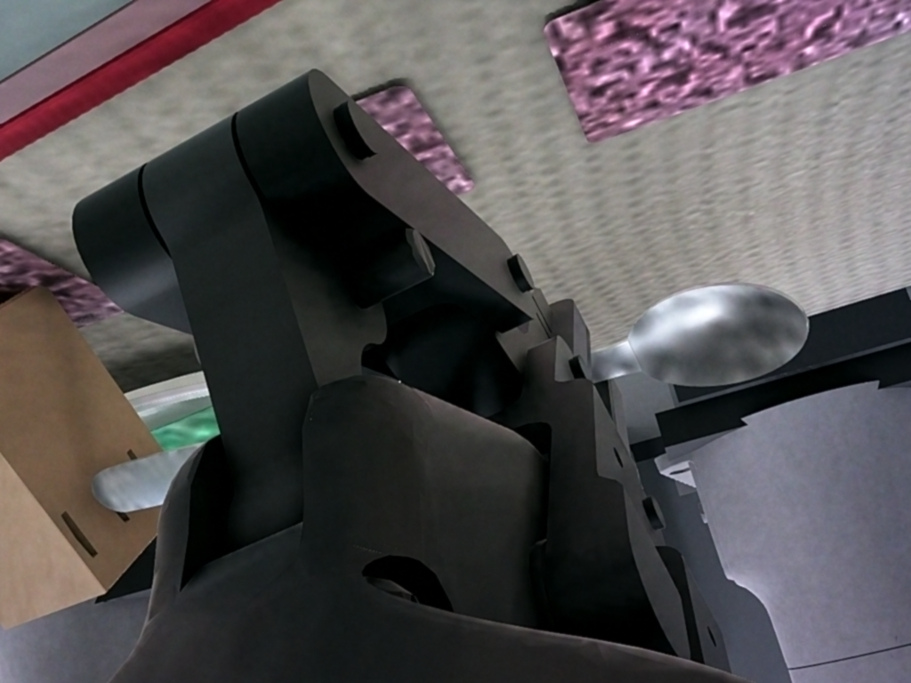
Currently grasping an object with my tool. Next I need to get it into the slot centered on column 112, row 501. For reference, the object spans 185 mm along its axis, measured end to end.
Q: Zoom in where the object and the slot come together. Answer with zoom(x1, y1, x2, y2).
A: zoom(0, 360, 220, 580)
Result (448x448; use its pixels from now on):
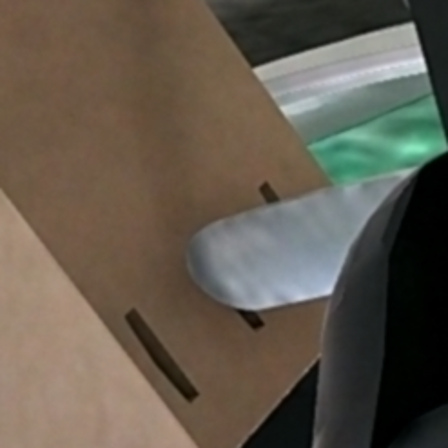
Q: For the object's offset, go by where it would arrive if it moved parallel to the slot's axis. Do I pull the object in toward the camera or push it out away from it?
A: Push it out away from the camera, 9.5 mm.
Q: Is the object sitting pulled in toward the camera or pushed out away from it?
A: Pulled in toward the camera, 9.5 mm.
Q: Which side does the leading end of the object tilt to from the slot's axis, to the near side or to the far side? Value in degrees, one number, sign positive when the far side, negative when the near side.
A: +9
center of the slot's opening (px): [228, 288]
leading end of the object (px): [196, 277]
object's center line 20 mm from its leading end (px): [294, 251]
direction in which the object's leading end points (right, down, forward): [-0.79, 0.24, 0.56]
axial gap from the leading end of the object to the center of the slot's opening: 5.7 mm
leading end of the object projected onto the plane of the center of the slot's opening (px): [166, 290]
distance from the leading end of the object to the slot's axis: 10.0 mm
